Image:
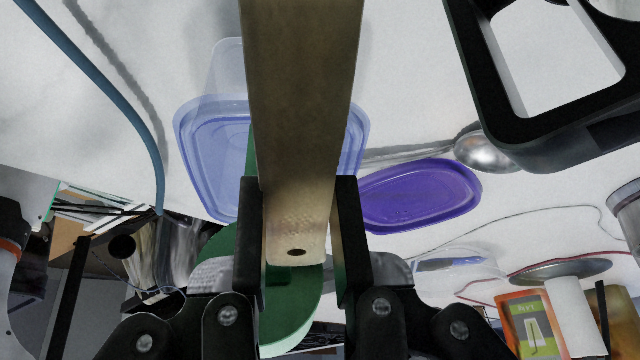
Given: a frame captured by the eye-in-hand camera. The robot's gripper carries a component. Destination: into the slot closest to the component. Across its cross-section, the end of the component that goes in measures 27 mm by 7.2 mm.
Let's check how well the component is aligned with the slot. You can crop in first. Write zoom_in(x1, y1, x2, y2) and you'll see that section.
zoom_in(180, 100, 440, 360)
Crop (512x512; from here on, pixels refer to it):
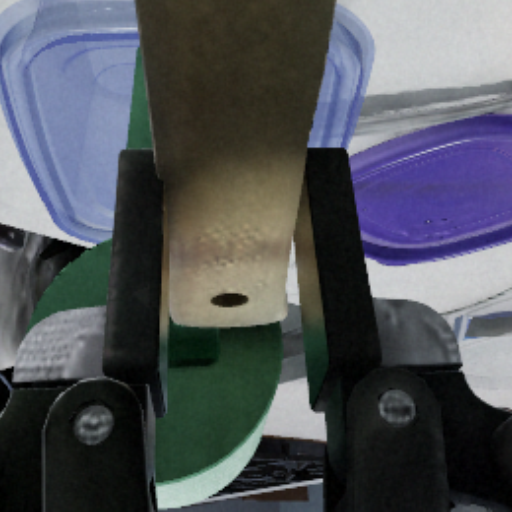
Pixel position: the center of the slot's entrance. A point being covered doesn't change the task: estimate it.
(154, 345)
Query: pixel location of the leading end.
(229, 315)
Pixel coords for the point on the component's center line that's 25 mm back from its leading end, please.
(231, 273)
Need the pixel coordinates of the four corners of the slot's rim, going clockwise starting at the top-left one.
(89, 326), (219, 320), (220, 365), (86, 372)
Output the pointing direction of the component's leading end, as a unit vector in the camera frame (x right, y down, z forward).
[-0.06, 0.53, 0.85]
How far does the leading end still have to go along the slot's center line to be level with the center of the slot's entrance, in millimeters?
2.6 mm
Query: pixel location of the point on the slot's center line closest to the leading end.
(153, 342)
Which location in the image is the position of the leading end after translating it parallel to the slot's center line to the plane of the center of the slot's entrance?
(229, 318)
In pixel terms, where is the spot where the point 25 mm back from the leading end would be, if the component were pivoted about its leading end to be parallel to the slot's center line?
(231, 278)
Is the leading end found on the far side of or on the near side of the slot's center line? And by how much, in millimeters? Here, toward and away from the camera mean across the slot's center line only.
far side, 4.2 mm
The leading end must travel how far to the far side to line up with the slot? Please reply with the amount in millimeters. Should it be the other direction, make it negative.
-4.2
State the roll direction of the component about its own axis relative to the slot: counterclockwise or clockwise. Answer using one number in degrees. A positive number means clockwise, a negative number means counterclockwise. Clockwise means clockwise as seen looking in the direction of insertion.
0
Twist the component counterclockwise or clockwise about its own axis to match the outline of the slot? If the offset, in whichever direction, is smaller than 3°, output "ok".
ok
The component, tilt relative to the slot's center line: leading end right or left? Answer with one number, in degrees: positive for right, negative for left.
0
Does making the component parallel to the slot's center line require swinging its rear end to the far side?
no
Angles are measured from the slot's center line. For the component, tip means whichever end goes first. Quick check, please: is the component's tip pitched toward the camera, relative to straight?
Yes
